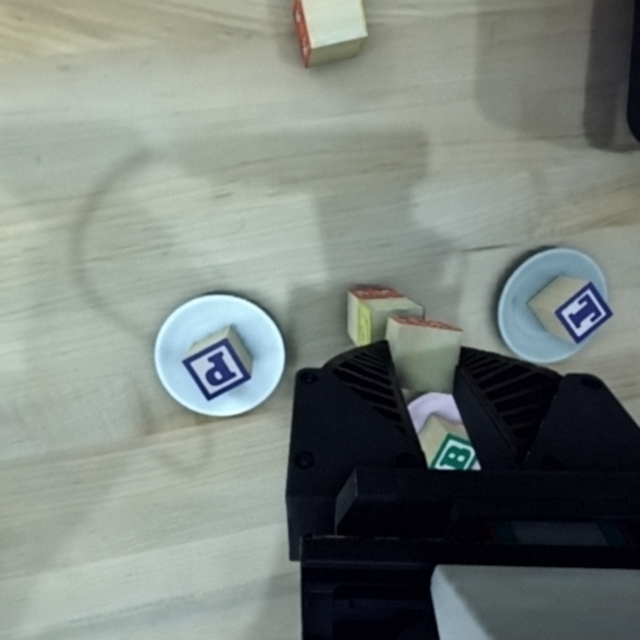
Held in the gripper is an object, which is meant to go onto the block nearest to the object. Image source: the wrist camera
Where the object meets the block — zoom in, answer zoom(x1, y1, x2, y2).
zoom(340, 260, 460, 380)
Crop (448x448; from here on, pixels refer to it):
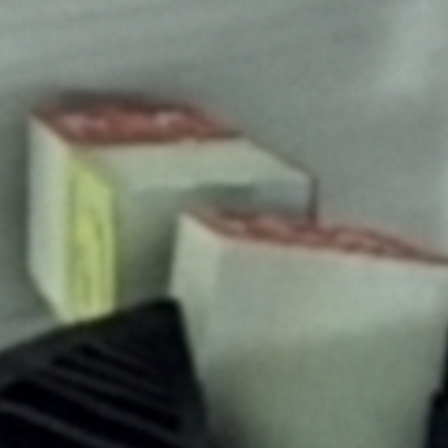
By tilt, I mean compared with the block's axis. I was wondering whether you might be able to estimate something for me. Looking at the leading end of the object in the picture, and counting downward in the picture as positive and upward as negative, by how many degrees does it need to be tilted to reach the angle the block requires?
-7°
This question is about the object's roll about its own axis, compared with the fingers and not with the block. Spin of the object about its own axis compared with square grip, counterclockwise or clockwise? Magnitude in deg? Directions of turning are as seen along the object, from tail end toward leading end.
Clockwise, 6°
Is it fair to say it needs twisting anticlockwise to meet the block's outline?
Yes
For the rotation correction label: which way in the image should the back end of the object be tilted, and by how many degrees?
Right, 7°
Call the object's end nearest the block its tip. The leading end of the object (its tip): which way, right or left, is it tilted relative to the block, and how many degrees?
Right, 7°
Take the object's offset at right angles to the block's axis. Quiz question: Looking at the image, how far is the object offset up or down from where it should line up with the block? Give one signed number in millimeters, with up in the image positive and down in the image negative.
-4.5 mm
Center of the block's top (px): (214, 281)
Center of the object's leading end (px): (269, 325)
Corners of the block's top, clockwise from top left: (112, 190), (317, 177), (312, 368), (113, 384)
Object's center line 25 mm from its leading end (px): (313, 362)
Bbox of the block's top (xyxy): [112, 177, 317, 384]
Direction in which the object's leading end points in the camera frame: [0.01, -0.11, 0.99]
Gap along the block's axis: 7.3 mm
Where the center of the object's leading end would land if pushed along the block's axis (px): (251, 310)
